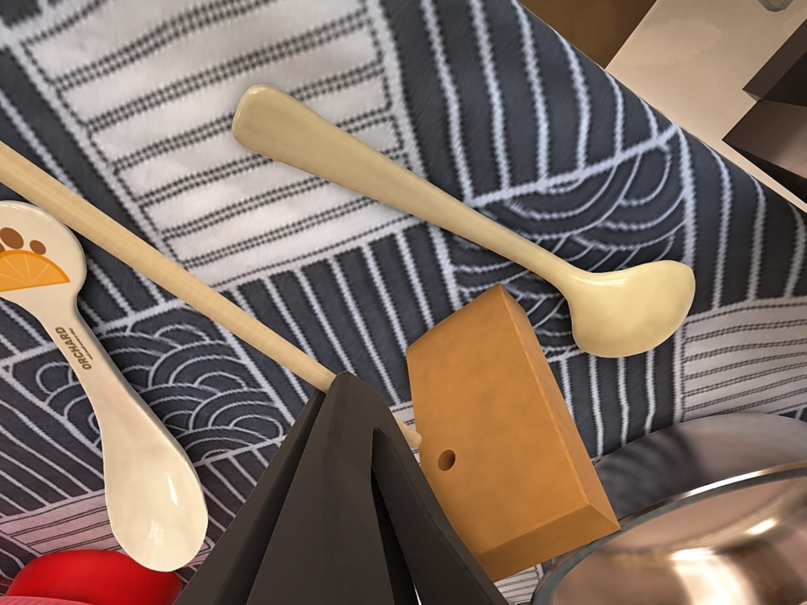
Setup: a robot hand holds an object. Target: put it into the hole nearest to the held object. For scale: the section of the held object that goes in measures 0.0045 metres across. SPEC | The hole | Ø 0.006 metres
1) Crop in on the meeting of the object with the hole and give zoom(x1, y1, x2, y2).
zoom(380, 390, 480, 490)
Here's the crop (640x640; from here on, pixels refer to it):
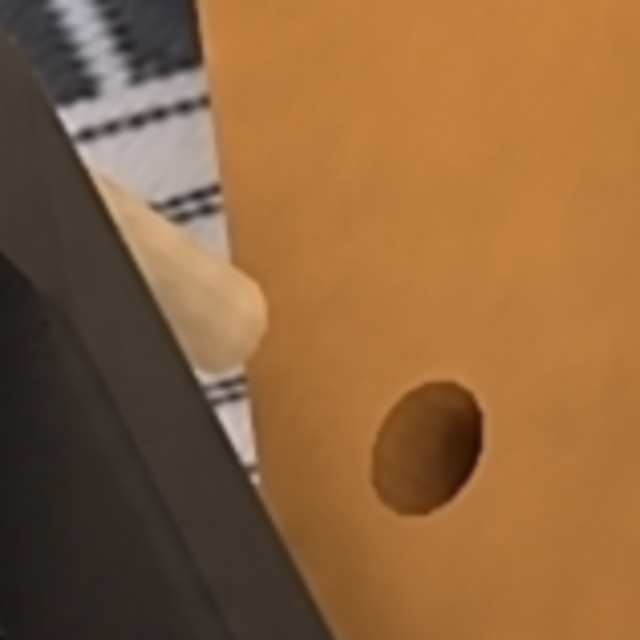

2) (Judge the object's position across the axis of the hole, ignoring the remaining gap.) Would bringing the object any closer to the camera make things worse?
No

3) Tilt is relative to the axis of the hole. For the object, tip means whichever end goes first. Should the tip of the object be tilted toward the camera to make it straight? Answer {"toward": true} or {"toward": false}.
{"toward": true}

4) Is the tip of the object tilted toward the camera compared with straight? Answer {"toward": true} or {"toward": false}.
{"toward": false}

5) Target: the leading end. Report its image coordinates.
(231, 330)

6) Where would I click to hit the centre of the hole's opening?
(426, 447)

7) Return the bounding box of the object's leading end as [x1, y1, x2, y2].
[188, 280, 274, 381]

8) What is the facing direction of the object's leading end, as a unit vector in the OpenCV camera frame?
[0.59, 0.56, 0.58]

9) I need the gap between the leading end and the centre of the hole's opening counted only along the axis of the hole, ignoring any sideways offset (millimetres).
11.0 mm

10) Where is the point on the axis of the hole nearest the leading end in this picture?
(262, 339)

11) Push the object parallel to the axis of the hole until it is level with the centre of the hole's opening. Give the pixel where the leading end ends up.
(394, 438)
